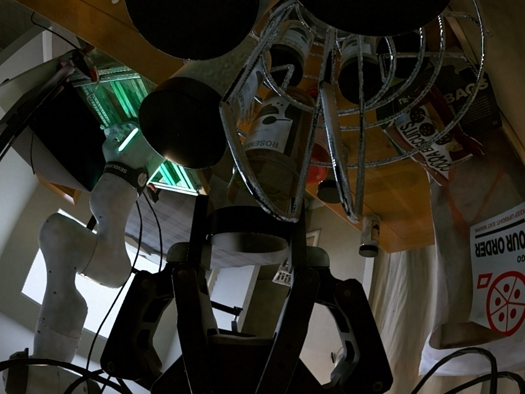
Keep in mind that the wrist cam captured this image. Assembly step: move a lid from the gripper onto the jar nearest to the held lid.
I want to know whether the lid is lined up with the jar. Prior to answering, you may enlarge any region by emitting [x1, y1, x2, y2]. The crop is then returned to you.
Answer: [170, 130, 320, 280]
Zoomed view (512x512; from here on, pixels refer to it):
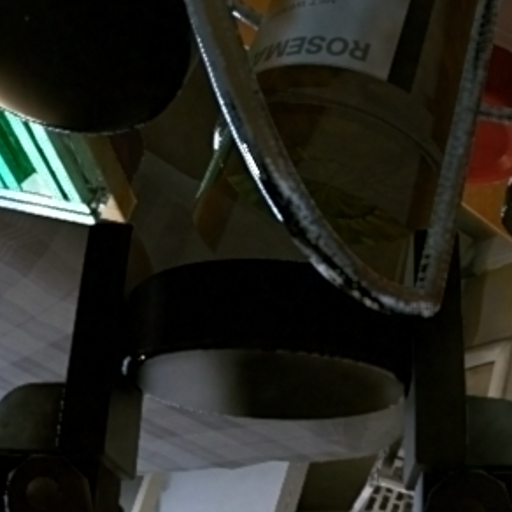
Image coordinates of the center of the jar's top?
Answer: (327, 185)
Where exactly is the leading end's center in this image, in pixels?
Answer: (272, 313)
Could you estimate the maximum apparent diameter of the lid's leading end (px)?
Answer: 286 px
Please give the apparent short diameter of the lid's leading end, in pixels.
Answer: 97 px
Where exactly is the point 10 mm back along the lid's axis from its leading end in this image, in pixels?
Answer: (268, 374)
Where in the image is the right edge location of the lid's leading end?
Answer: (410, 324)
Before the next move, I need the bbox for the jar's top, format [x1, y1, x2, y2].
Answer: [226, 113, 434, 244]
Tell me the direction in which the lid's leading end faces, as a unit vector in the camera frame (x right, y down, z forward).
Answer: [0.03, -0.90, 0.43]
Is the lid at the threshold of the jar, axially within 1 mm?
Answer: No
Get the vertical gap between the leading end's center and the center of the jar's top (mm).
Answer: 26 mm
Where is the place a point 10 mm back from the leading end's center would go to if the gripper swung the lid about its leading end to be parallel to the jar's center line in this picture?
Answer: (253, 370)
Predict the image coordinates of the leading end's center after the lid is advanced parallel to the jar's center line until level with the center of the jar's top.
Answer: (315, 182)
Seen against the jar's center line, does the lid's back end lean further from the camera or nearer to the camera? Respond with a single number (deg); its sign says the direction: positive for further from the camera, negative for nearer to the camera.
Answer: +4
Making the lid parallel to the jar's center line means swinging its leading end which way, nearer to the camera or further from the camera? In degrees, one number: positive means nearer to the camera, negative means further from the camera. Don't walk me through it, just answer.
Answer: -4
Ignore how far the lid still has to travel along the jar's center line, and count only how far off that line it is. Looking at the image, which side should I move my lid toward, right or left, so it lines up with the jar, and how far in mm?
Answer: Right, 2 mm
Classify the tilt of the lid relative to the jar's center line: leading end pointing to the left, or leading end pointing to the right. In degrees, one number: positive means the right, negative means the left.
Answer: -14
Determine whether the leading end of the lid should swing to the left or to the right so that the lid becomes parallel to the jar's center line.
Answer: Right
